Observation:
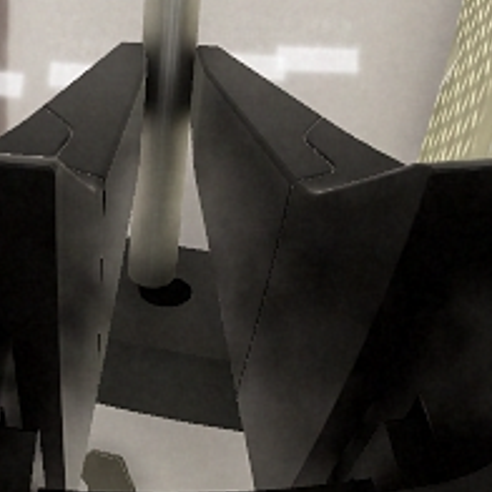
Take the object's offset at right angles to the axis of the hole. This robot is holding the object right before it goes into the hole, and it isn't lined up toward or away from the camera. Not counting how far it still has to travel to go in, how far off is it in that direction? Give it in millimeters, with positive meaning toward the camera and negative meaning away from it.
-3 mm
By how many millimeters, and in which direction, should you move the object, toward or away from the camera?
3 mm toward the camera
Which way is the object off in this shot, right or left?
It's off to the left.
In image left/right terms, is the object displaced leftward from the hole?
Yes
